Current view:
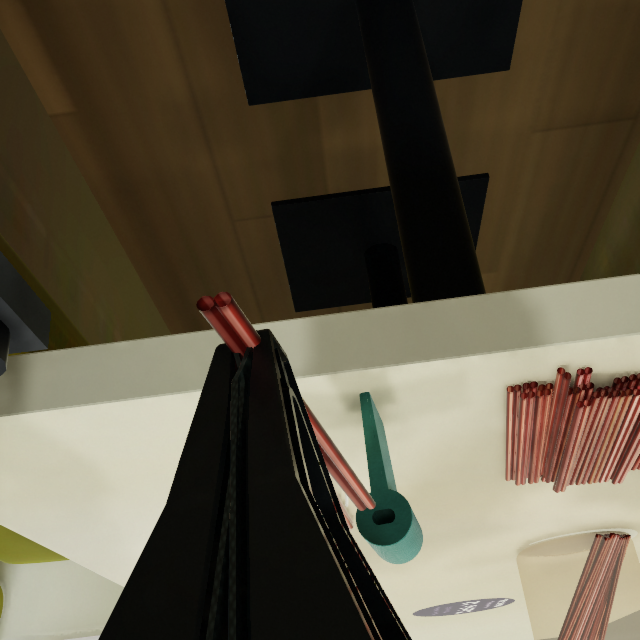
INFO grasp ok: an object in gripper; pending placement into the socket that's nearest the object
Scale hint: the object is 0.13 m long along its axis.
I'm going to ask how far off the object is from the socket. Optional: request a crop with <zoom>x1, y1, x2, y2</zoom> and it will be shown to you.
<zoom>320, 470, 420, 570</zoom>
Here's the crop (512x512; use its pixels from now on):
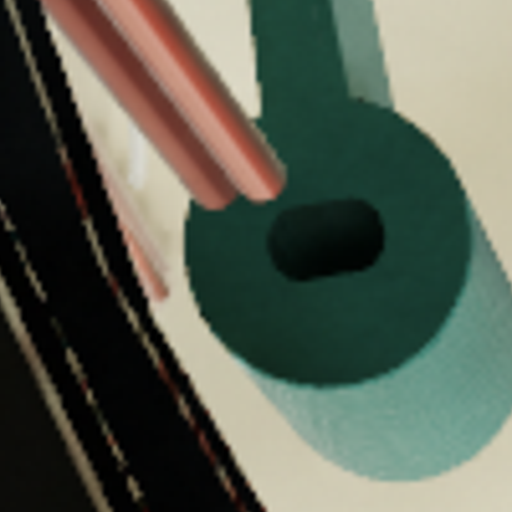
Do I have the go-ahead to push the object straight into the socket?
No. Shift the object 0.9 mm right and 3.3 mm up in the image. Then push it straight in.
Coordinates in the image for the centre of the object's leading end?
(238, 181)
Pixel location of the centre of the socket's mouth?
(326, 239)
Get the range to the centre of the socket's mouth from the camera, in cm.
26.5 cm
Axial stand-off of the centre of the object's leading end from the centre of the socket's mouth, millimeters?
Unclear when looking along the axis: about 14 to 42 mm. A side view would help.
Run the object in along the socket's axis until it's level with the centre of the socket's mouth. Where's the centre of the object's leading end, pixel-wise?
(314, 289)
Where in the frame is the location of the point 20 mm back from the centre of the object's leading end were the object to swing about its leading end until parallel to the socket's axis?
(178, 97)
